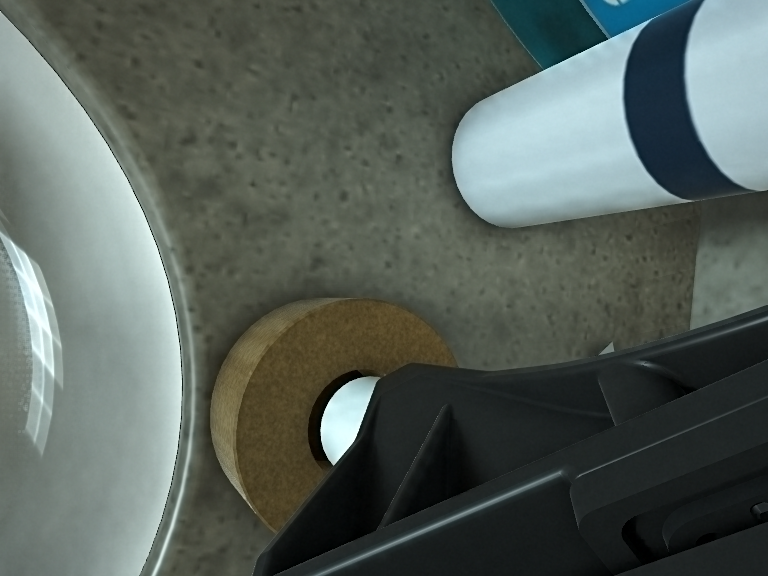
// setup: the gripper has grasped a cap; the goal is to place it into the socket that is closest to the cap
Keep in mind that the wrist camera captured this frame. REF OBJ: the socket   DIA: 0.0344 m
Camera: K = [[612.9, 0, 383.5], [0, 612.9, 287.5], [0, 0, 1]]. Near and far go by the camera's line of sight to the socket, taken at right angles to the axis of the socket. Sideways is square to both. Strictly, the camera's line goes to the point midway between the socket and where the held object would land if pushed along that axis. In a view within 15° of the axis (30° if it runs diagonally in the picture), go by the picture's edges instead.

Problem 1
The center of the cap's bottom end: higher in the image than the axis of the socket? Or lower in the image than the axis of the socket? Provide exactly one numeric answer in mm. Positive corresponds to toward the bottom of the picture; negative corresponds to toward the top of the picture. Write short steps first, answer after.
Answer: Leading end at (363, 424), socket at (361, 426)
Gap along the axis ≈ 1.6 mm
Pushed straight in, it lands at (360, 423)
Its miss has a component of 1.8 px toward the top of the picture
Scale that way ≈ 3.37 px/mm
Offset = 1.8 / 3.37 = 0.5 mm
So: -0.5
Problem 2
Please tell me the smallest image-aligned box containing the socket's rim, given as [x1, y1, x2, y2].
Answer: [307, 369, 411, 483]
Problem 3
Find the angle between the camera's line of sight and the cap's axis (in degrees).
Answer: 32
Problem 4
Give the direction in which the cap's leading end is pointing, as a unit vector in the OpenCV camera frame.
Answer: [-0.51, -0.02, 0.86]
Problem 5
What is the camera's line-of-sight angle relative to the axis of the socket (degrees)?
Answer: 27
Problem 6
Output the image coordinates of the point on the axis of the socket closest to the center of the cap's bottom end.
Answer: (363, 427)
